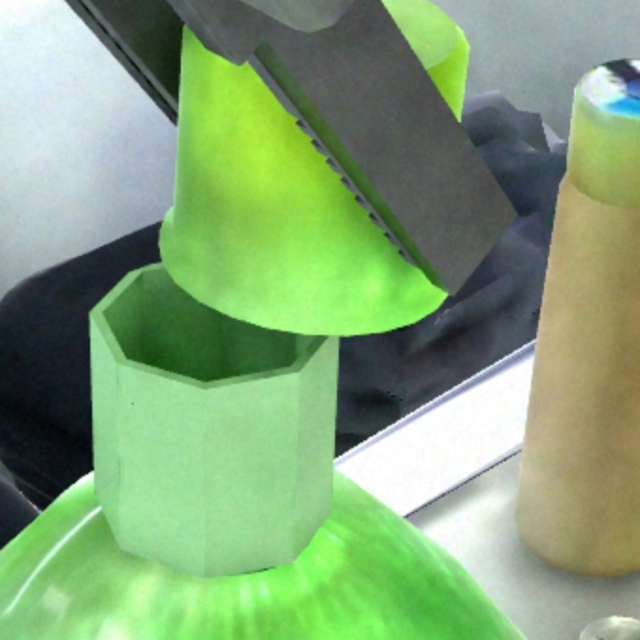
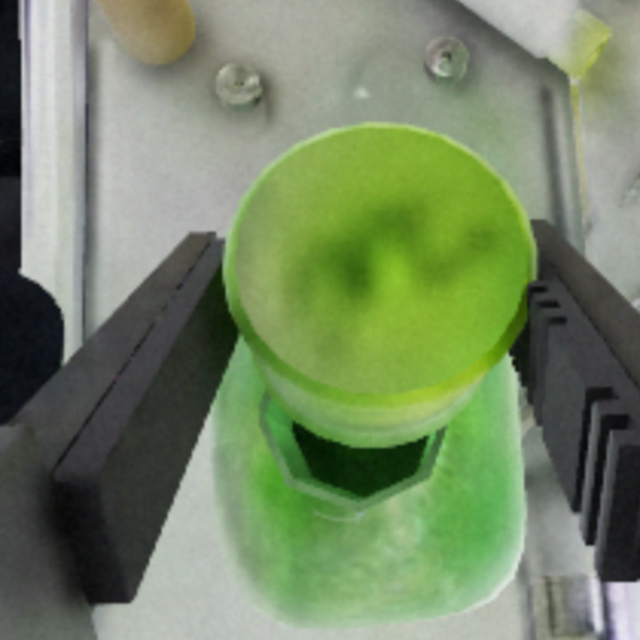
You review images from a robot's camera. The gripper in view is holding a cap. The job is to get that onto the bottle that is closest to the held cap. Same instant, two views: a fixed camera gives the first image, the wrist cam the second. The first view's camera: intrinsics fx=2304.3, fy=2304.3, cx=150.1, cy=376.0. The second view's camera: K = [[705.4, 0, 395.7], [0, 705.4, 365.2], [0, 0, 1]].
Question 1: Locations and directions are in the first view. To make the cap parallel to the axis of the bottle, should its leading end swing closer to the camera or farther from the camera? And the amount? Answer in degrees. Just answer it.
3° farther
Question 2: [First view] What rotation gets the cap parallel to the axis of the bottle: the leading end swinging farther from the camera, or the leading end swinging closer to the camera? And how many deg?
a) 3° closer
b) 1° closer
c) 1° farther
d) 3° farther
d
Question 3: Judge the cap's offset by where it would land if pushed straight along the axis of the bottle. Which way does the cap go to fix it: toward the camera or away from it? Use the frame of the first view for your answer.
Toward the camera, 6 mm.
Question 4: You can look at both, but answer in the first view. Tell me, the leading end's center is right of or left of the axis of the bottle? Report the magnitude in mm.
11 mm right
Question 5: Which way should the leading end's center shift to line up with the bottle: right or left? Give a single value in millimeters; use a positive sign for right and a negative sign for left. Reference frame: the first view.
-11
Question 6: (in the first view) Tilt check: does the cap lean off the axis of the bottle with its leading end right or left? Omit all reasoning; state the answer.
left
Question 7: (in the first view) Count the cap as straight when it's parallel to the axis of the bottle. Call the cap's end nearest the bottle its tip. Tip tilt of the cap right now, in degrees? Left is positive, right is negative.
+3°
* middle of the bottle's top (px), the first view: [214, 316]
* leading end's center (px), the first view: [306, 262]
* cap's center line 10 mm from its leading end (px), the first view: [313, 191]
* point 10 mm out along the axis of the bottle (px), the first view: [215, 248]
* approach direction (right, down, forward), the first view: [0.01, 0.82, 0.58]
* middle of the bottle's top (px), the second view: [355, 410]
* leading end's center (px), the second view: [373, 326]
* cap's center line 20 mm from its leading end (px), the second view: [368, 281]
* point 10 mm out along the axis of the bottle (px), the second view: [352, 403]
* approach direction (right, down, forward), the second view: [-0.01, 0.16, 0.99]
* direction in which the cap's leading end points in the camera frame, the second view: [0.00, 0.23, 0.97]
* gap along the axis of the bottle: 5 mm
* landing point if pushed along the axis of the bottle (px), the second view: [373, 332]
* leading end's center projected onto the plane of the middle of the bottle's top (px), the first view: [305, 293]
